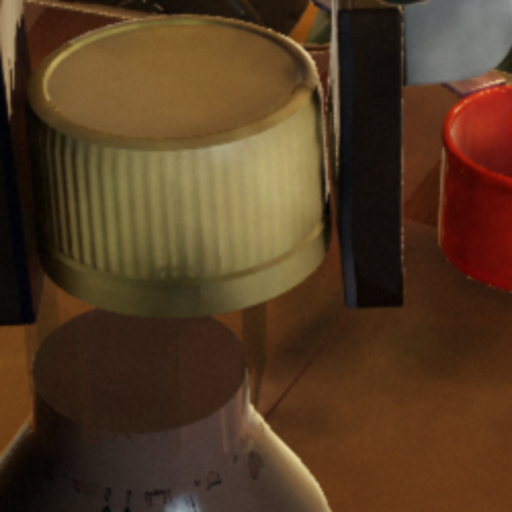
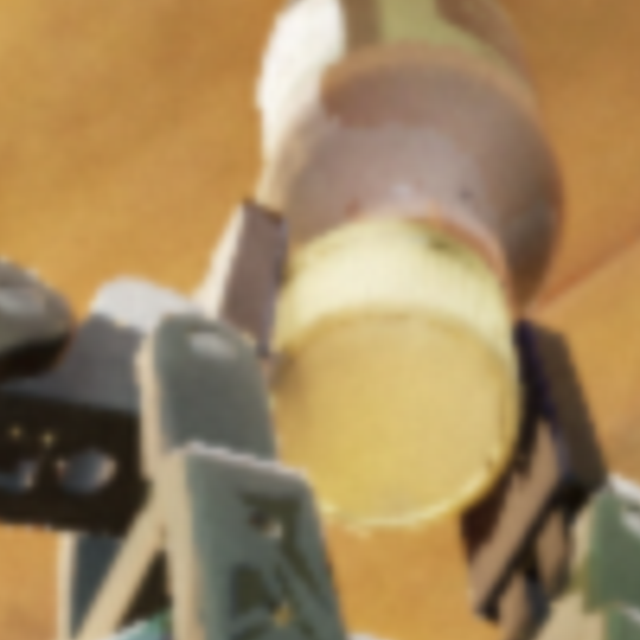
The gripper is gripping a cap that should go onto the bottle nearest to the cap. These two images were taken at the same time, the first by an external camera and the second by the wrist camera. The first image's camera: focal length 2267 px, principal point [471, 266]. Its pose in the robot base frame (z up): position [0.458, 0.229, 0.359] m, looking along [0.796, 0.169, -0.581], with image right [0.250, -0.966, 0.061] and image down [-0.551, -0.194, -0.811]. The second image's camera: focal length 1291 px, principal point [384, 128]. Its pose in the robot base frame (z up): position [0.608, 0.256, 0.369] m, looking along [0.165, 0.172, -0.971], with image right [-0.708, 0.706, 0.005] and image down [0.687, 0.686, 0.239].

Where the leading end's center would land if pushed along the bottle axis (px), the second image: [384, 329]
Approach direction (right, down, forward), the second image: [0.00, -0.24, 0.97]
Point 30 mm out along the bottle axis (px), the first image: [138, 32]
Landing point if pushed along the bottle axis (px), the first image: [185, 254]

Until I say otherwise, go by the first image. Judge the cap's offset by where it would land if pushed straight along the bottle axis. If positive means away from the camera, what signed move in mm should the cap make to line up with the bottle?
-1.7 mm

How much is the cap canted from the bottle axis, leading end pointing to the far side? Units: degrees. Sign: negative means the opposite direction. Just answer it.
-4
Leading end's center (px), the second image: [384, 337]

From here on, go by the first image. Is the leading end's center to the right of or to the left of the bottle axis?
Right

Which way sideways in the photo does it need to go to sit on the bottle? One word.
left

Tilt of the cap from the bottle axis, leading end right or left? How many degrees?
Right, 3°
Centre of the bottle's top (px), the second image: [421, 331]
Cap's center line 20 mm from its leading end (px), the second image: [387, 417]
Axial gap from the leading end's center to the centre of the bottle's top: 2.4 mm
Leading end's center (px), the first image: [185, 237]
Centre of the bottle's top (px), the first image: [144, 264]
